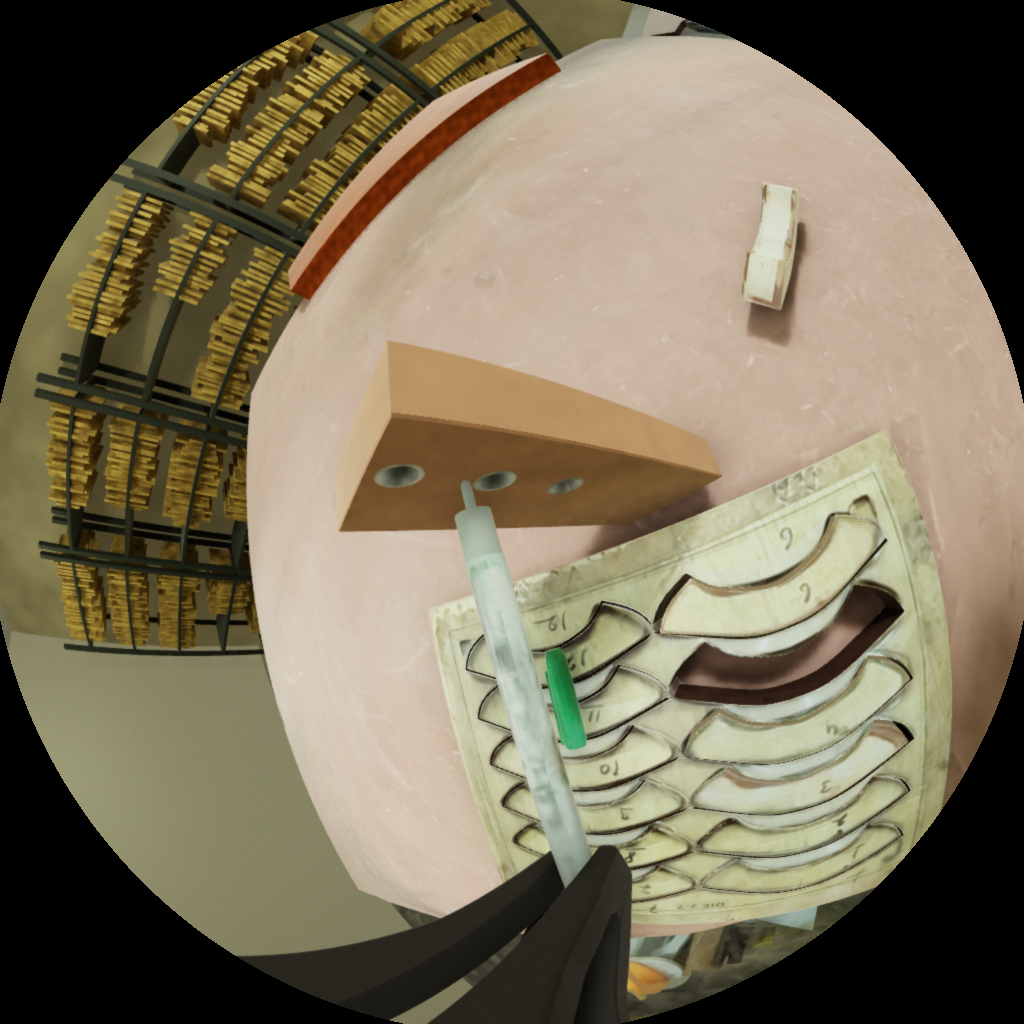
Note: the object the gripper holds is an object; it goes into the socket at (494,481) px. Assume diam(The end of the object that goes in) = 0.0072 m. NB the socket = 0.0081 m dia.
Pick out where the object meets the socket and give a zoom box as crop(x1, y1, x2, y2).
crop(300, 360, 560, 620)
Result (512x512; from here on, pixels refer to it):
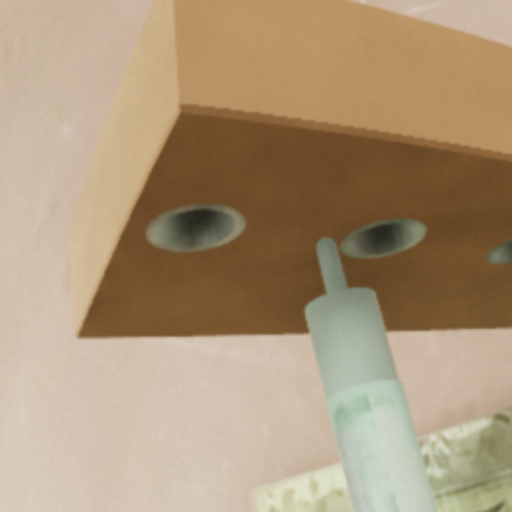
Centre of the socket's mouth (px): (383, 239)
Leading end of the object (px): (324, 238)
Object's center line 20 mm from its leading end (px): (372, 427)
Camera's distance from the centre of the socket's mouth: 8.1 cm
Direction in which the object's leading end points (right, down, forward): [-0.26, -0.91, 0.31]
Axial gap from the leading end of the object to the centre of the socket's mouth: 2 mm
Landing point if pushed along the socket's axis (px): (321, 222)
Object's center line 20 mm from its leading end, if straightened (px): (364, 429)
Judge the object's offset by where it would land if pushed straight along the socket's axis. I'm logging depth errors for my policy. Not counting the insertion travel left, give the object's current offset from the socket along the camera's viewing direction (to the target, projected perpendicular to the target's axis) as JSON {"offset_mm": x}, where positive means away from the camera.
{"offset_mm": -8}
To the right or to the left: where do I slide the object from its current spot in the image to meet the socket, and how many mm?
To the right, 6 mm
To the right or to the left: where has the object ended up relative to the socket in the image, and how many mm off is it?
To the left, 6 mm
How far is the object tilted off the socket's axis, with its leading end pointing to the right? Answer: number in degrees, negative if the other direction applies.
-2
